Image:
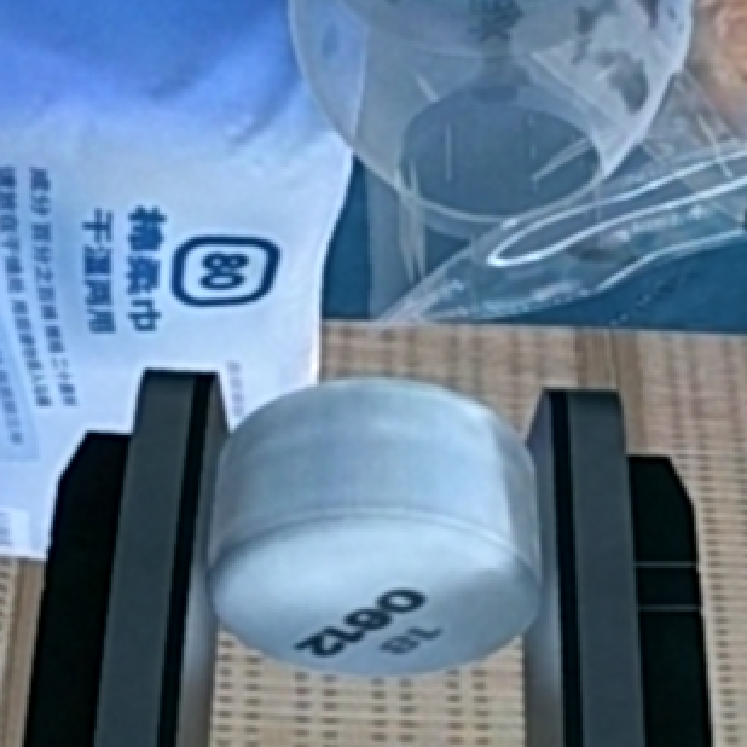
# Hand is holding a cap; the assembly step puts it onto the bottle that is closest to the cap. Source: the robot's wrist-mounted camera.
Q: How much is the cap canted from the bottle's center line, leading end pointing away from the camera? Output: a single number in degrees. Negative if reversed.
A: 7
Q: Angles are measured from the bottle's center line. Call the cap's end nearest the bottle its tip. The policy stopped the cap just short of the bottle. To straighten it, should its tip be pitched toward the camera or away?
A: Its tip should be pitched toward the camera.
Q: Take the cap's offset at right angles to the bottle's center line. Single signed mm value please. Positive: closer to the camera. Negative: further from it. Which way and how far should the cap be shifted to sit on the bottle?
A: -10.2
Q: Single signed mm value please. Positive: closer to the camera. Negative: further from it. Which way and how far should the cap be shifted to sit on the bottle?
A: -10.2
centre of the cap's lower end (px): (376, 468)
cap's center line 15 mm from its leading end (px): (372, 604)
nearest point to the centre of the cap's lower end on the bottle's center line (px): (515, 511)
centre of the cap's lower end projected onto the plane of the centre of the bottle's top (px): (381, 203)
